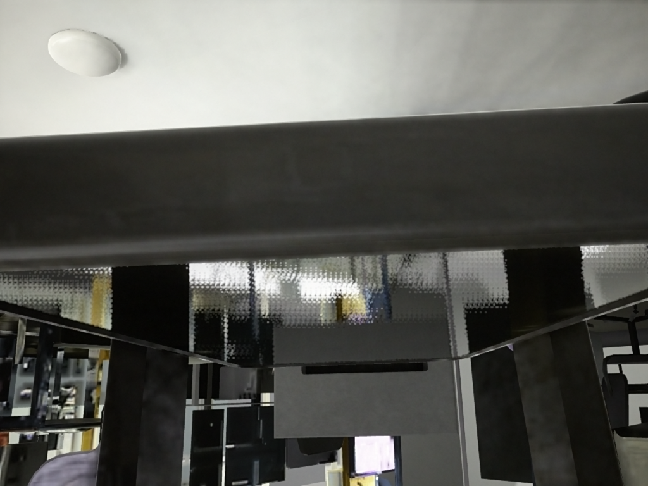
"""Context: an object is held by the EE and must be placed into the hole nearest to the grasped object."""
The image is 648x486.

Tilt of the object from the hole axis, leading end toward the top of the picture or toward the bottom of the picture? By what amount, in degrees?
0°

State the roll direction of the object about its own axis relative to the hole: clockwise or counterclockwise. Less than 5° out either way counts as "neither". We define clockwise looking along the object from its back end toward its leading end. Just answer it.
neither

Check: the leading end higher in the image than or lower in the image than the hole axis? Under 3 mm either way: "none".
lower

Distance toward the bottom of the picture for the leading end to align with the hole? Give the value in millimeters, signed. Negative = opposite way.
-4.2
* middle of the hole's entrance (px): (363, 361)
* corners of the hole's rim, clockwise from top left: (301, 352), (426, 348), (428, 371), (301, 374)
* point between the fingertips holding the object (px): (343, 271)
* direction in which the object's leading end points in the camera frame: [0.05, 0.27, 0.96]
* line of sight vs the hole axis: 3°

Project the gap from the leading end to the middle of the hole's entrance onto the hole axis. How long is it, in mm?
Can't tell exactly from nearly end-on: roughly 116 to 148 mm. A look from the side would help.
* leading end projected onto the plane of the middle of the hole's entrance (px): (354, 369)
